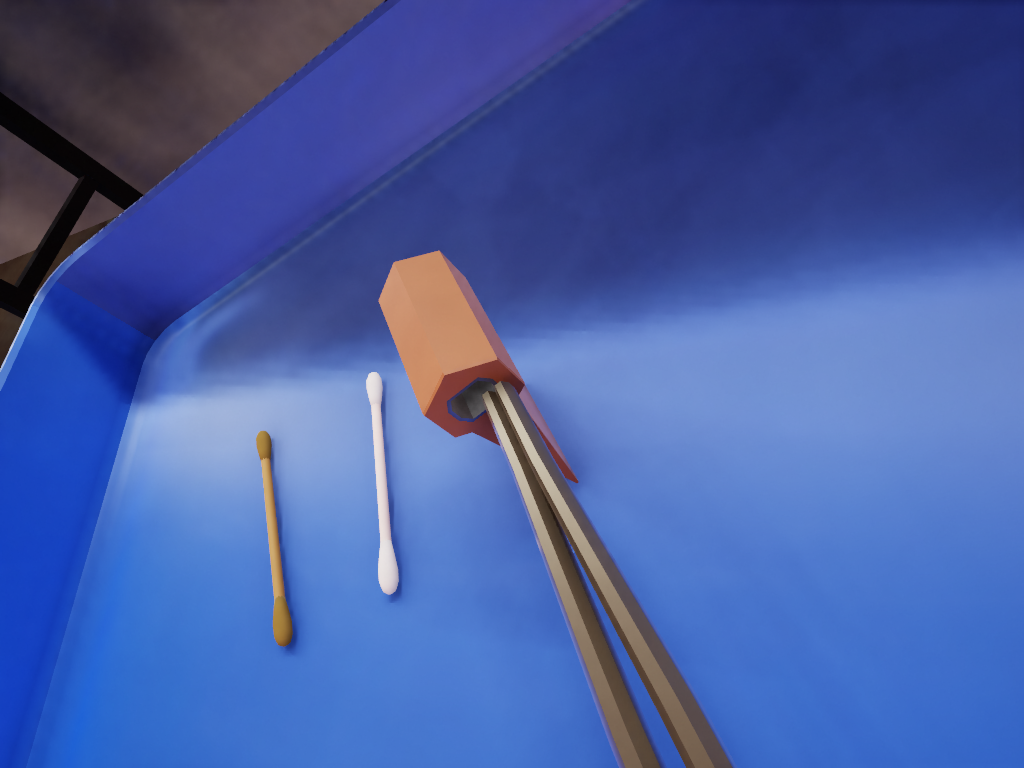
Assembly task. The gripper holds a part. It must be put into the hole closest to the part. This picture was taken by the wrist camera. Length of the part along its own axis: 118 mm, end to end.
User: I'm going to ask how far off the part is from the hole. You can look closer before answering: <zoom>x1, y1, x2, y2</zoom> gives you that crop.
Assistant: <zoom>420, 320, 620, 520</zoom>
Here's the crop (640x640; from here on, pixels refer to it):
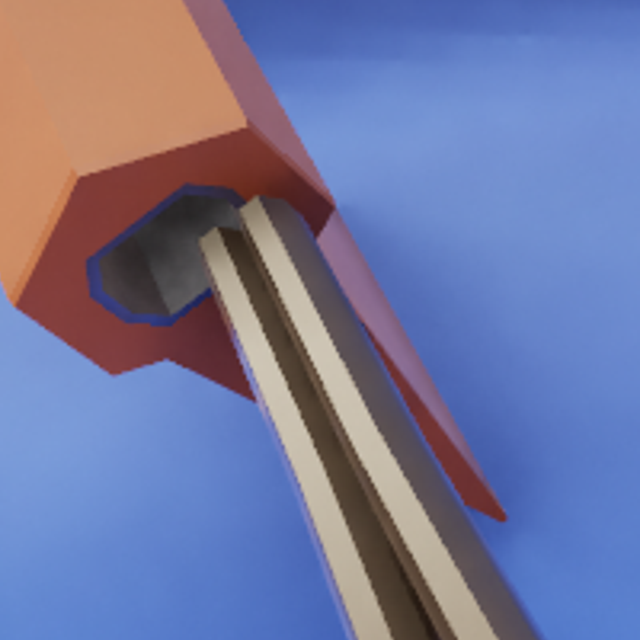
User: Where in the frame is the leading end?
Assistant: (252, 239)
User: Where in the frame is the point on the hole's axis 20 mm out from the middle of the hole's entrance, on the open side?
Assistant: (309, 534)
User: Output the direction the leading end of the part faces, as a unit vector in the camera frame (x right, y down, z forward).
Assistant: [-0.31, -0.62, 0.72]
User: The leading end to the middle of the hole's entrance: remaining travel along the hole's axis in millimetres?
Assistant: 1.0 mm
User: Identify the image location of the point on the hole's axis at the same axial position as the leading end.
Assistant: (183, 268)
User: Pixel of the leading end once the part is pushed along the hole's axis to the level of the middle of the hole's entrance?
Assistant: (246, 228)
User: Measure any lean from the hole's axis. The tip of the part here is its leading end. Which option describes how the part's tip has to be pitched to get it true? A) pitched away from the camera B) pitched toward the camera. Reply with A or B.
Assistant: B
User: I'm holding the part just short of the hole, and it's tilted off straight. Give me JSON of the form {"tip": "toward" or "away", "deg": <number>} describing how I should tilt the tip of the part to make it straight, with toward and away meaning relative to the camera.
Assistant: {"tip": "toward", "deg": 4}
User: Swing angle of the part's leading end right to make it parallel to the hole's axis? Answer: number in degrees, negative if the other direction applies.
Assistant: -1
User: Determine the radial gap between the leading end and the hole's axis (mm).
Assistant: 4.1
